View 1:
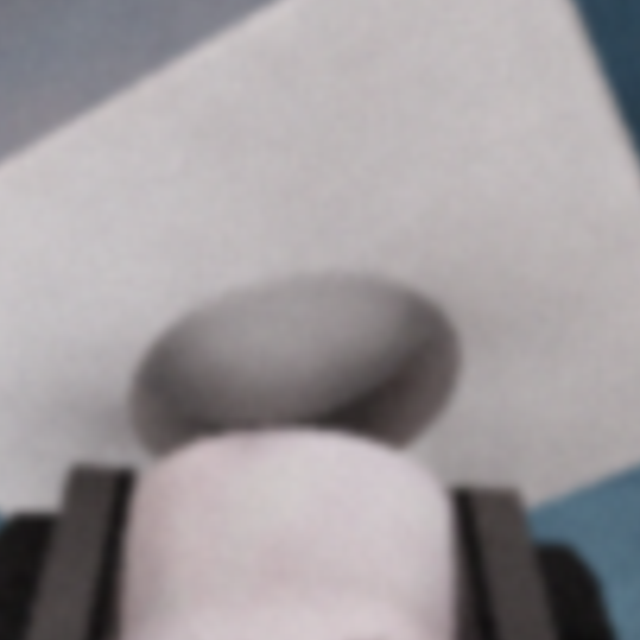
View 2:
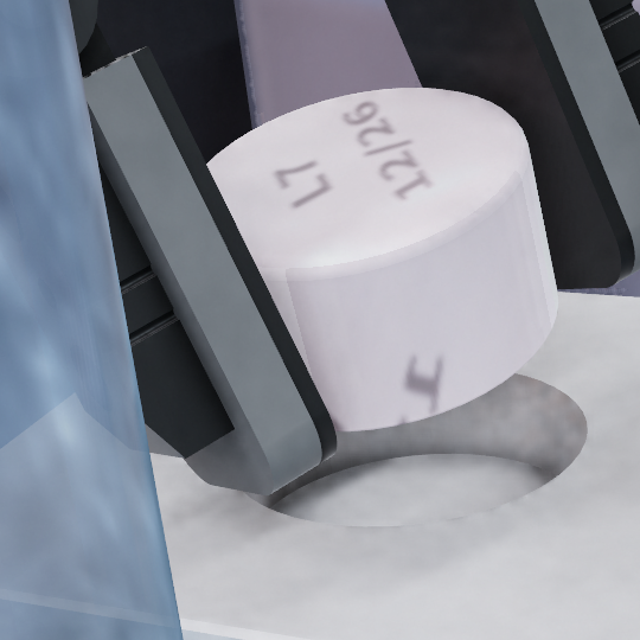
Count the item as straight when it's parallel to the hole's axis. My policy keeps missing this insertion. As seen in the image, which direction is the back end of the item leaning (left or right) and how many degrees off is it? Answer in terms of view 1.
Left, 11.1 degrees
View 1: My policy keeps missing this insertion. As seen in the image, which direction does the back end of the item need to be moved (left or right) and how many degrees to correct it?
Right, 11.1 degrees
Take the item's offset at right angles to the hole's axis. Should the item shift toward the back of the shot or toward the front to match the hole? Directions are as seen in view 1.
Toward the front
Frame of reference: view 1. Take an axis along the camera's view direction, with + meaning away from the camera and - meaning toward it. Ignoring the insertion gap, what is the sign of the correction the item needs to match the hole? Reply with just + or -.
-
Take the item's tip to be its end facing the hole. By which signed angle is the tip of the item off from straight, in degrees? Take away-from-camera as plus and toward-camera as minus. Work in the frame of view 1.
-3.0°
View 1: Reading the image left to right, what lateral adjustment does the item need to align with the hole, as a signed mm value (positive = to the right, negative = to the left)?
+3 mm
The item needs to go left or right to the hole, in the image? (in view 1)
Right
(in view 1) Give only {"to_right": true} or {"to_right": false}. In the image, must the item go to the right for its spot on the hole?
{"to_right": true}
